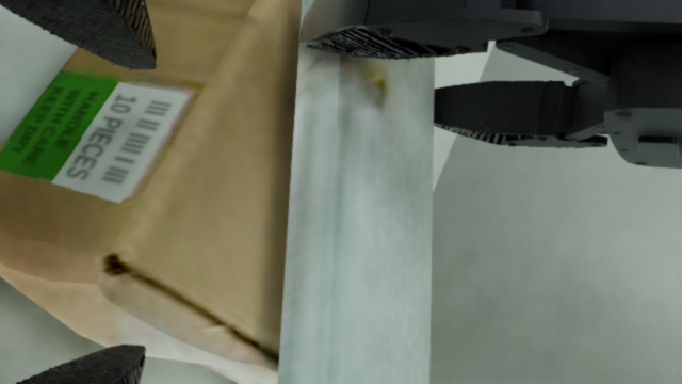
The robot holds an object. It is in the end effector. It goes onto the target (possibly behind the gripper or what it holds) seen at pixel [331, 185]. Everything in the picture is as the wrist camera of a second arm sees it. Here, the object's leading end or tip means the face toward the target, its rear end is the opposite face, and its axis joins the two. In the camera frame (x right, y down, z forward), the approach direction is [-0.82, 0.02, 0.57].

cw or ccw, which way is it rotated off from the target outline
ccw

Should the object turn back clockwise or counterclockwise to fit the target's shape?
clockwise

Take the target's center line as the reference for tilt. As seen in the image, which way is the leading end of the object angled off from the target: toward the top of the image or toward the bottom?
bottom

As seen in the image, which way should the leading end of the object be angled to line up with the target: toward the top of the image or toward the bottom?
top

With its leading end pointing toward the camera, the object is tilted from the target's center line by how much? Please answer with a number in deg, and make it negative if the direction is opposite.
1

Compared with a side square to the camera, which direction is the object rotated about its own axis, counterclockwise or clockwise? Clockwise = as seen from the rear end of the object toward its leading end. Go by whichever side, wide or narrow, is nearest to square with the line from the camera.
clockwise

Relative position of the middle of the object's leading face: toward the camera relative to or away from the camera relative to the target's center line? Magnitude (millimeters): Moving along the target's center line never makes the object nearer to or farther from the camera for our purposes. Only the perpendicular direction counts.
toward, 16.8 mm

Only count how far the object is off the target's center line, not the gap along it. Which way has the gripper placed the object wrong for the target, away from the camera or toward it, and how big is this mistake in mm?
Toward the camera, 16.8 mm.

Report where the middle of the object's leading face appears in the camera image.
[349, 195]

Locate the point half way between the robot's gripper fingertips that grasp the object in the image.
[332, 74]

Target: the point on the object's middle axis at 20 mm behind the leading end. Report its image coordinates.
[388, 192]

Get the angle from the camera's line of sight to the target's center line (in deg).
54°

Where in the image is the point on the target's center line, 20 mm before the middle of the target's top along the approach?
[364, 184]

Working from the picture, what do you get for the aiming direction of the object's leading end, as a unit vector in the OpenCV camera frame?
[-0.84, 0.06, 0.55]

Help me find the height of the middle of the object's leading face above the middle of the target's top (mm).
22.5 mm

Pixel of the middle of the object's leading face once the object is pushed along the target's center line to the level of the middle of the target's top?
[310, 195]

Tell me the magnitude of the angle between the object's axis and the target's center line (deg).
3°

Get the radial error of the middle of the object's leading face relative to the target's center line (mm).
17.5 mm
